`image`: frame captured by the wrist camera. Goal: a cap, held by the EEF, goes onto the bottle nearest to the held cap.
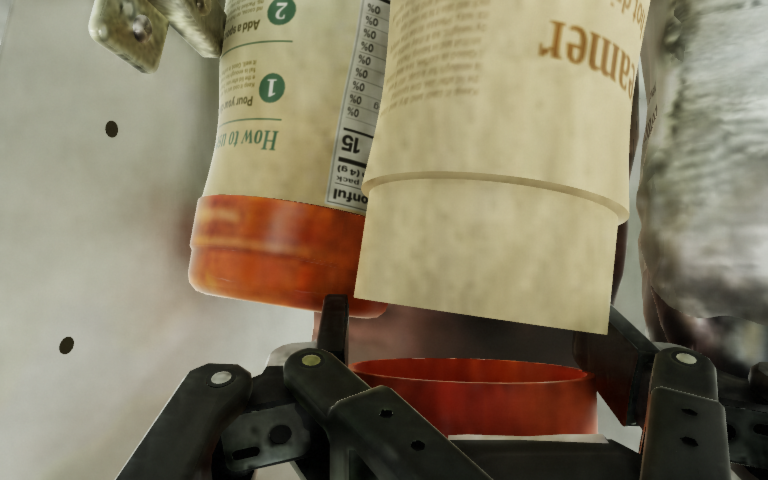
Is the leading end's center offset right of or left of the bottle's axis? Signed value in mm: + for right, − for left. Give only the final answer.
-1.0
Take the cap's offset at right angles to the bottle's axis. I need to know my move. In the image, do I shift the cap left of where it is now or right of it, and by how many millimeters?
Right of it, 1.0 mm
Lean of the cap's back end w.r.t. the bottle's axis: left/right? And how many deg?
Right, 7°
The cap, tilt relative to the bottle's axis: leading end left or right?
Left
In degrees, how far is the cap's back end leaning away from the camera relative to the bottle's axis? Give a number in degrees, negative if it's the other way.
0
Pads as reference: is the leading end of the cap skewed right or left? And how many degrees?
Right, 1°
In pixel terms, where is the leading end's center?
(466, 367)
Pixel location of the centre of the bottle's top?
(475, 315)
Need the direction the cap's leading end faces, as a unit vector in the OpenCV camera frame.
[0.02, -0.99, 0.14]
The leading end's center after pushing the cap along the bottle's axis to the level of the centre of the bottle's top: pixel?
(472, 314)
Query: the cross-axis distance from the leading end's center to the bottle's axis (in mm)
17.2 mm
